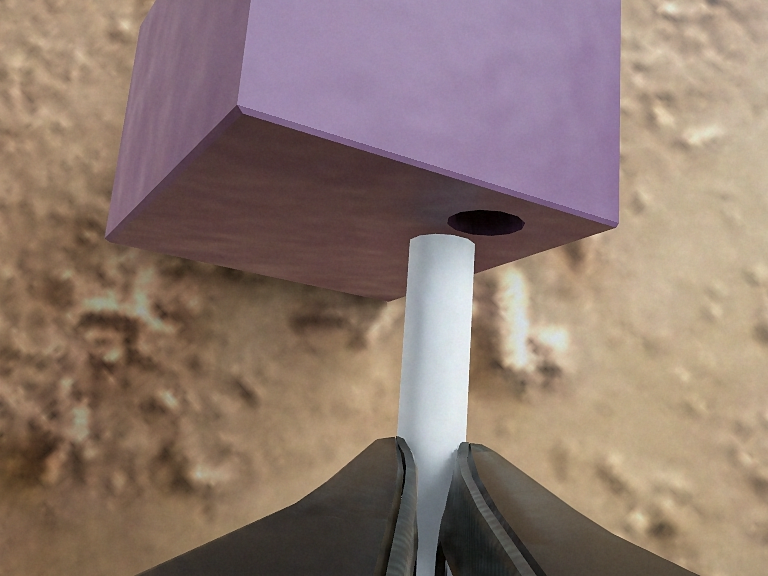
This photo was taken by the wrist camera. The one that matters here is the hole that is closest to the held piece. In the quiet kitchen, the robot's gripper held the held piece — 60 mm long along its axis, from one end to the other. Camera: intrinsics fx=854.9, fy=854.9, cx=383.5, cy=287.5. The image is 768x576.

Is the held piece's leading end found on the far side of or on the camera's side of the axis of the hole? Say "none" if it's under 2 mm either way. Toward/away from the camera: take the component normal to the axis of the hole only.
none
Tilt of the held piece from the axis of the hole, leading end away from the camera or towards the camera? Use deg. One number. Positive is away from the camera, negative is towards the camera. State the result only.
0
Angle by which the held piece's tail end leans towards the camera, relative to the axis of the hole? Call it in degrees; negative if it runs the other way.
0
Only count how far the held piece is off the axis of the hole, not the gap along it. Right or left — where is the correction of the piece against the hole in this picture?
Right
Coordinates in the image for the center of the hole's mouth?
(485, 223)
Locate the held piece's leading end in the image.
(441, 244)
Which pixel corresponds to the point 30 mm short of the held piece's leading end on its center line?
(427, 500)
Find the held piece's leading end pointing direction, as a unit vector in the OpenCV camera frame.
[0.07, -0.97, 0.25]
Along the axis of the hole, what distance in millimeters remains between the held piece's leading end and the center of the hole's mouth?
2.8 mm
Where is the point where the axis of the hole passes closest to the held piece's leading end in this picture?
(484, 245)
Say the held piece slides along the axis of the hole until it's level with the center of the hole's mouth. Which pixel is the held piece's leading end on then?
(443, 222)
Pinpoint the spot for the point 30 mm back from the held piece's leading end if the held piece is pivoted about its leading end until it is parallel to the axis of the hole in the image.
(425, 500)
